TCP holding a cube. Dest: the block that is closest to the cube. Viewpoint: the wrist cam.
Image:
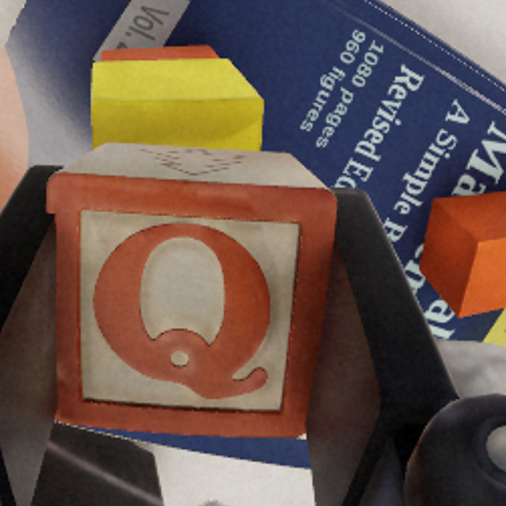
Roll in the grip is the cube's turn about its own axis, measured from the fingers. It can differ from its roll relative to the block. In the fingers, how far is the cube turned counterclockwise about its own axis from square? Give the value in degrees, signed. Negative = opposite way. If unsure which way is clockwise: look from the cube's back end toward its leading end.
1
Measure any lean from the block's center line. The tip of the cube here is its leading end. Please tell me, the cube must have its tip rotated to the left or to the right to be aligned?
To the left.
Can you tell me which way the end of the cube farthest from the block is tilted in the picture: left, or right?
Left
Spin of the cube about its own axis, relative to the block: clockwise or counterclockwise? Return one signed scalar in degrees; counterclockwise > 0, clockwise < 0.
-4
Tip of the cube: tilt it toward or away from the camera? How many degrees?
Toward, 18°
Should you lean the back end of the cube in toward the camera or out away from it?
away
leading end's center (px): [192, 242]
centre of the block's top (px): [178, 184]
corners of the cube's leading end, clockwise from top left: [99, 140], [296, 152], [279, 334], [95, 323]
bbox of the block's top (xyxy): [89, 98, 265, 262]
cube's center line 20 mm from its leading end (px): [188, 286]
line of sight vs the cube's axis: 16 degrees
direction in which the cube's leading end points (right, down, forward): [-0.01, -0.09, 1.00]
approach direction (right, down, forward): [-0.19, -0.36, 0.92]
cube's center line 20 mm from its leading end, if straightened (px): [218, 323]
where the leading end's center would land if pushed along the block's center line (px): [178, 196]
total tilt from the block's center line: 19 degrees
